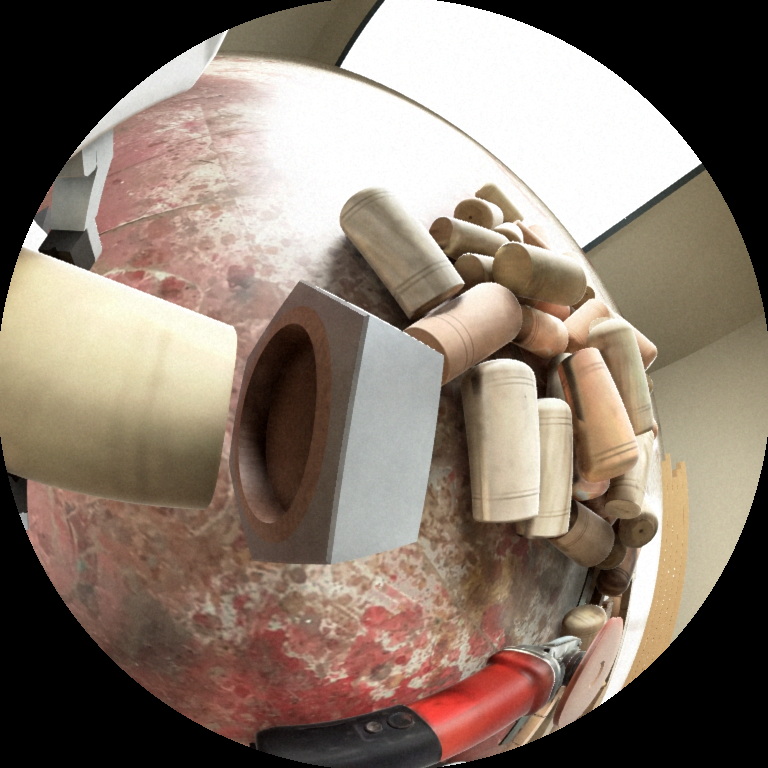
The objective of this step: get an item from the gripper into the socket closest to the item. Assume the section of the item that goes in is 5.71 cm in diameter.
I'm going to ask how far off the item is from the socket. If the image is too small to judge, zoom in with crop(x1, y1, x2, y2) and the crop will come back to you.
crop(0, 190, 400, 590)
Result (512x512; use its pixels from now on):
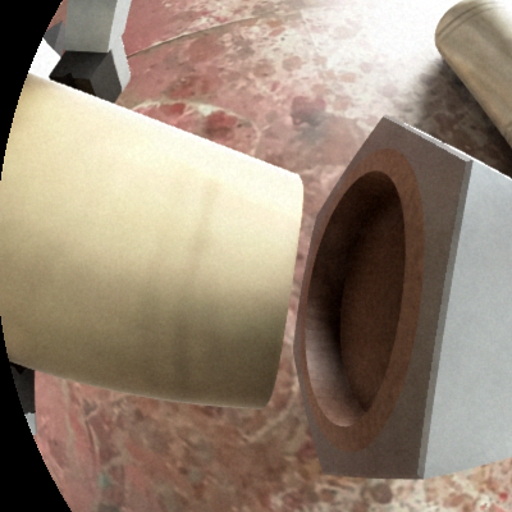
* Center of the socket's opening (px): [339, 294]
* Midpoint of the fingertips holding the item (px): [45, 231]
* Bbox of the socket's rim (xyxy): [305, 171, 405, 426]
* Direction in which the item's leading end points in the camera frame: [0.70, 0.23, 0.67]
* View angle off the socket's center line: 70°
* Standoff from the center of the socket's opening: 14.5 mm
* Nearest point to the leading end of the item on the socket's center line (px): [279, 282]
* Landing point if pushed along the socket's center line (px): [324, 300]
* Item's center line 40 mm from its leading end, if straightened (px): [119, 251]

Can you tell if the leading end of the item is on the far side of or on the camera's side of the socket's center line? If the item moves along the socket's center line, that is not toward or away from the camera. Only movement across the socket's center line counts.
Far side

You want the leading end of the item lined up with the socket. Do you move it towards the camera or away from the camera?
Towards
